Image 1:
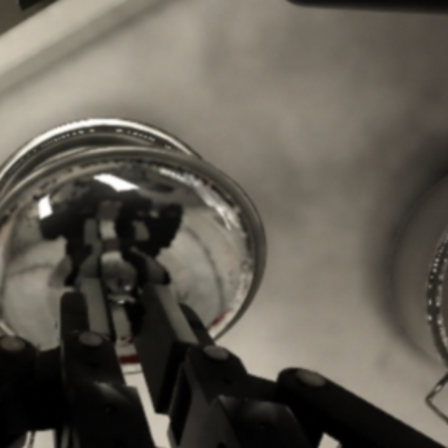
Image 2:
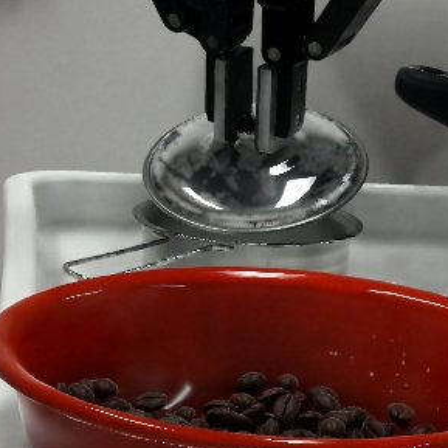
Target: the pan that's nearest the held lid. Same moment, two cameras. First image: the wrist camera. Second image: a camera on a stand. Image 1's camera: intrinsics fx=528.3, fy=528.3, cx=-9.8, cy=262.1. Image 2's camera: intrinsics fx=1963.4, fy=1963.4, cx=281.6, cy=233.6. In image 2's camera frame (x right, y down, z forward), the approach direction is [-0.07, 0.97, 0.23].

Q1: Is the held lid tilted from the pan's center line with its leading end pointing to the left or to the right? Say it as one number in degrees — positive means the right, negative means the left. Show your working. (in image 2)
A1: Leading end at (255, 169)
20 mm back along its center line: (252, 129)
If it were straight, that would be at (258, 122)
The difference has a component of 5.2 px to the left
At about 2.4 px/mm, that's 5.2 / 2.4 = 2.2 mm
Its tail end leans asin(2.2 / 20) = 6° that way, so its leading end points to the right
=> 6
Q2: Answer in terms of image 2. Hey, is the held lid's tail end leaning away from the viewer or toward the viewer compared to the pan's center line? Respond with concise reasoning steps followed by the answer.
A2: If it were straight, the held lid would be seen about 79° from end-on
It's seen about 55° from end-on
Its tail end leans 79 - 55 = 24° toward the viewer, so its leading end points away from the viewer
=> Toward
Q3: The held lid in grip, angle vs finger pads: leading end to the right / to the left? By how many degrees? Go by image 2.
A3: 2 deg left
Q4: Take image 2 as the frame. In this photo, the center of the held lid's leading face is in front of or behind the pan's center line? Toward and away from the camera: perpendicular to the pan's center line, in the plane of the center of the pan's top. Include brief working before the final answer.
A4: Leading end at (255, 169), pan at (247, 217)
Gap along the axis ≈ 21.8 mm
Pushed straight on, it lands at (252, 219)
Its miss has a component of 2.2 px toward the viewer
Scale that way ≈ 0.51 px/mm
Offset = 2.2 / 0.51 = 4.3 mm
=> In front
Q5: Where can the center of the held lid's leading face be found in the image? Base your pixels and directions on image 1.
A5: (112, 275)
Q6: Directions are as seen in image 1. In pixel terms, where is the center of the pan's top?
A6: (98, 253)
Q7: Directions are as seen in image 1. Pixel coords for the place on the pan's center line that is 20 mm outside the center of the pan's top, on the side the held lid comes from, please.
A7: (102, 264)
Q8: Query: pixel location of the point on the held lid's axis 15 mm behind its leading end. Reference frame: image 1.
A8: (117, 304)
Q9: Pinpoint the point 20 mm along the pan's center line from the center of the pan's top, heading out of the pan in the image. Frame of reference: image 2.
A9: (250, 170)
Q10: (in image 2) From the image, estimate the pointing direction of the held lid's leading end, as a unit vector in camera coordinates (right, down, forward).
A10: [0.05, 0.80, 0.60]
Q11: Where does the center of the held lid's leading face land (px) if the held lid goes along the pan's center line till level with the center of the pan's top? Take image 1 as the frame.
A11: (107, 262)
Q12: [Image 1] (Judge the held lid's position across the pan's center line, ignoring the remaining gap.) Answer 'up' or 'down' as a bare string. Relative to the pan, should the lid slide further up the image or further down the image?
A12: up
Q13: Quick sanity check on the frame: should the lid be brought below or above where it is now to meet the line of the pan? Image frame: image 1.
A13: Above
